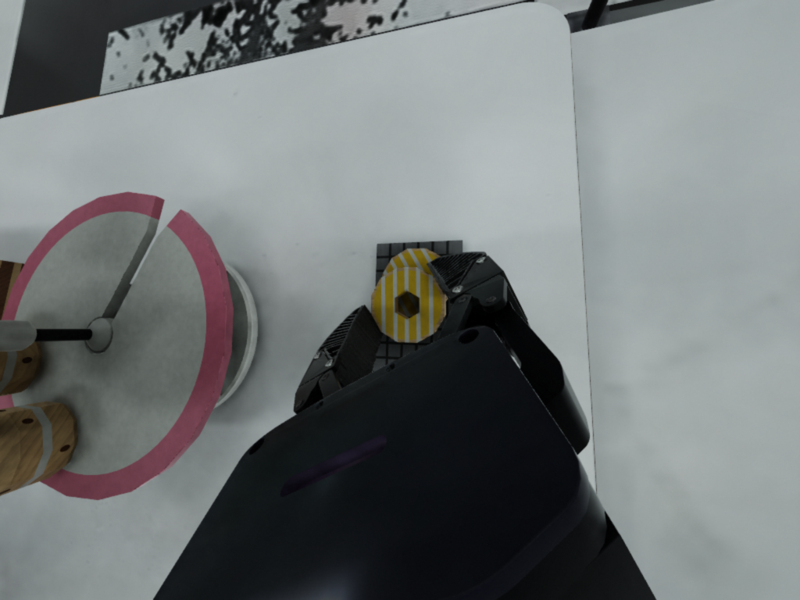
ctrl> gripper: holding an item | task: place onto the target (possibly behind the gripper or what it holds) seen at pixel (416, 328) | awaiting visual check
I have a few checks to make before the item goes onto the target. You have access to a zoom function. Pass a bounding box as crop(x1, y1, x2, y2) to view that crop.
crop(160, 120, 540, 500)
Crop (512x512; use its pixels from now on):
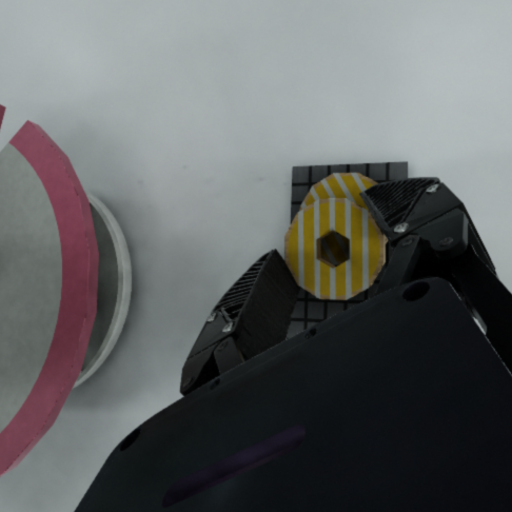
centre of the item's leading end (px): x=336, y=248
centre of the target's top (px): x=346, y=281
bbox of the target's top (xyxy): [283, 160, 408, 414]
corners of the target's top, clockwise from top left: x=291, y=166, x=408, y=160, x=408, y=414, x=283, y=401
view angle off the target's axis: 8°
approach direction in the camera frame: [0.20, 0.11, 0.97]
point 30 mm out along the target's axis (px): x=337, y=280
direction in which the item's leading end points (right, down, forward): [0.24, -0.02, 0.97]
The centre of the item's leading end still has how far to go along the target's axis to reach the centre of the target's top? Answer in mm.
Can't tell exactly when looking along the axis: about 0 to 21 mm. A look from the side would help.
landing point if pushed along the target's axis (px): x=340, y=250
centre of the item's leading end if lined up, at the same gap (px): x=342, y=280
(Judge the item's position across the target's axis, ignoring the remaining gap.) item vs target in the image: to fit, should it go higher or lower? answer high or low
low
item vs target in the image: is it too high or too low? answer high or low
high
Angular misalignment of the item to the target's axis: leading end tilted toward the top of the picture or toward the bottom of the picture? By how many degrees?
8° up
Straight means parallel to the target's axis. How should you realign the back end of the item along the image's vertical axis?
Tilt it up
